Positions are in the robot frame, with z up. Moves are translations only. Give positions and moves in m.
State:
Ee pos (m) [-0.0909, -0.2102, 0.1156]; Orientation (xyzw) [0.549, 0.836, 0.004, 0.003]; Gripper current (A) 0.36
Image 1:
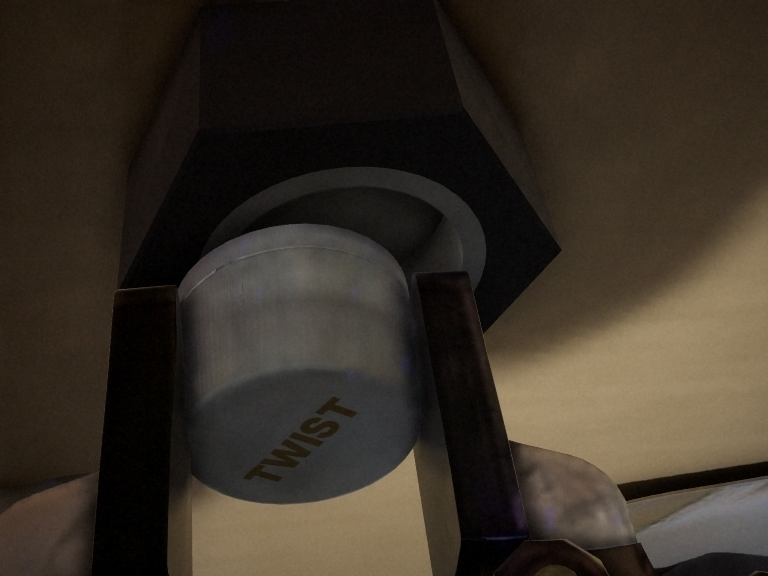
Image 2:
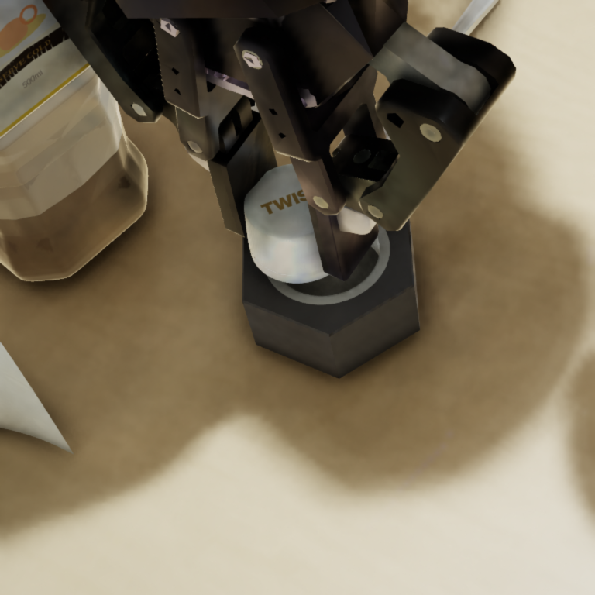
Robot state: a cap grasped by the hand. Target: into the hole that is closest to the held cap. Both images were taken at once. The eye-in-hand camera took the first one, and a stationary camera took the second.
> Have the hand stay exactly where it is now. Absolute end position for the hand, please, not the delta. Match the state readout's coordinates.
[-0.0909, -0.2102, 0.1156]
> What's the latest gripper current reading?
0.36 A
